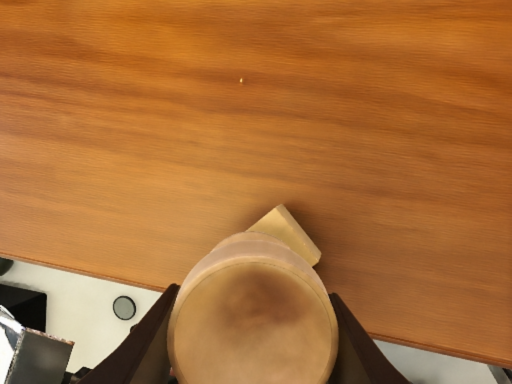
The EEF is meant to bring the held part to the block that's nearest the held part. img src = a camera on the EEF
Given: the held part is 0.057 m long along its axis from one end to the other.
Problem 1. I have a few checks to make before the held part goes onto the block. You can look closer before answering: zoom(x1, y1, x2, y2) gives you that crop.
zoom(110, 74, 420, 384)
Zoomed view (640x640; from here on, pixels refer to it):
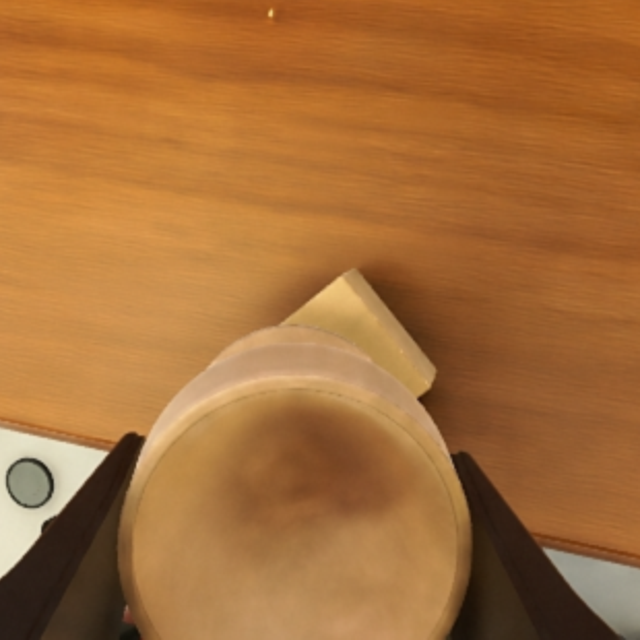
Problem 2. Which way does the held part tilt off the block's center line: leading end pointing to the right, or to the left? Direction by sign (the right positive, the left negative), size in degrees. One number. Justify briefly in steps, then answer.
Leading end at [293, 427]
50 mm back along its center line: [295, 531]
If it were straight, that would be at [201, 532]
The difference has a component of 89.9 px to the right
At about 6.91 px/mm, that's 89.9 / 6.91 = 13.0 mm
Its tail end leans asin(13.0 / 50) = 15° that way, so its leading end points to the left
Answer: -15
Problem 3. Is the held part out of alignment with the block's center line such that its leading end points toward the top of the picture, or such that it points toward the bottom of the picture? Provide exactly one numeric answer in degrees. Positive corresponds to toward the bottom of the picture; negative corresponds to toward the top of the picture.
1
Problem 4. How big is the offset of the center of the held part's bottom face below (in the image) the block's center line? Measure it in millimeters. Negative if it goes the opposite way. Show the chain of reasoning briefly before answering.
Leading end at [293, 427], block at [331, 373]
Gap along the axis ≈ 7.2 mm
Pushed straight on, it lands at [302, 416]
Its miss has a component of 45.2 px toward the bottom of the picture
Scale that way ≈ 4.8 px/mm
Offset = 45.2 / 4.8 = 9.4 mm
Answer: 9.4
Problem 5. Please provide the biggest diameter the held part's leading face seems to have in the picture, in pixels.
209 px
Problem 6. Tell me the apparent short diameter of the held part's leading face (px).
204 px
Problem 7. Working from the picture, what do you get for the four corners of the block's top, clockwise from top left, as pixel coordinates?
[234, 359], [341, 273], [433, 388], [320, 471]
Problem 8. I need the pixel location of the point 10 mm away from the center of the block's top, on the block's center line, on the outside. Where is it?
[320, 385]
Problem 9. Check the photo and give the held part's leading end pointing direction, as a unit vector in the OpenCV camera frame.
[-0.02, -0.07, 1.00]
